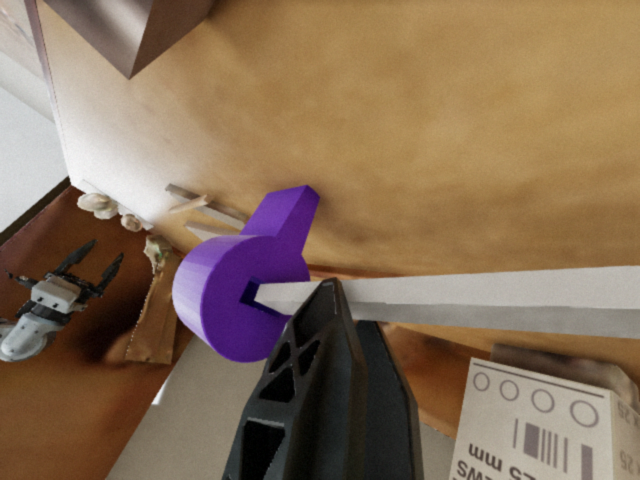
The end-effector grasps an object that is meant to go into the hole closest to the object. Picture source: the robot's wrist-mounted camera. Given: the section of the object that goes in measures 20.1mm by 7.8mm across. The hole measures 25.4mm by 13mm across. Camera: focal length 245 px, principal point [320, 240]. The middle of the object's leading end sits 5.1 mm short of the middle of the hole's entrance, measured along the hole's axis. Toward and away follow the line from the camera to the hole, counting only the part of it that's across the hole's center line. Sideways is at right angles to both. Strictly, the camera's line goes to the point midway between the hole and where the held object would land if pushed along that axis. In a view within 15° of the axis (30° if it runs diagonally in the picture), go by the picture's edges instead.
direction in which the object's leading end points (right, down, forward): [-0.76, 0.14, 0.63]

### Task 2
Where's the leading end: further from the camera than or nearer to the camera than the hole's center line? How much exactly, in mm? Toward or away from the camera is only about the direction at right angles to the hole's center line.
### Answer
further, 0.3 mm

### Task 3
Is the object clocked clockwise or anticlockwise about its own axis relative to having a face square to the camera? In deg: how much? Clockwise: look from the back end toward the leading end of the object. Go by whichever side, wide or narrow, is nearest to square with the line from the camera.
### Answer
clockwise, 19 deg
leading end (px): [272, 299]
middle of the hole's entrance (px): [266, 297]
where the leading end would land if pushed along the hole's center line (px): [266, 297]

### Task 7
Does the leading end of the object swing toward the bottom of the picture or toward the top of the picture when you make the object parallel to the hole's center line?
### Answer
up

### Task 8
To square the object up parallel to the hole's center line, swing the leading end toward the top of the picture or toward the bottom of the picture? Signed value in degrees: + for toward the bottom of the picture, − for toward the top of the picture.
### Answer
-11
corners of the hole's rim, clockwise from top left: [251, 275], [289, 294], [279, 318], [238, 301]

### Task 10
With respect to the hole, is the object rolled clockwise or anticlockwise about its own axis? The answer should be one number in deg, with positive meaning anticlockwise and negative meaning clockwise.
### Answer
-1

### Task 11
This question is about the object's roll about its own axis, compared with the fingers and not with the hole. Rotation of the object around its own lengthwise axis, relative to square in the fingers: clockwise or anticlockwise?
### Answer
anticlockwise

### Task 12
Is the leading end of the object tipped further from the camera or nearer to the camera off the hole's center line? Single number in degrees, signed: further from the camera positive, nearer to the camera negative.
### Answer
-1

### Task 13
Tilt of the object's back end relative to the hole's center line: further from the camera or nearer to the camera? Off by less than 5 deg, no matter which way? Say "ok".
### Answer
ok
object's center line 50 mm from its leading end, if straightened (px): [358, 329]
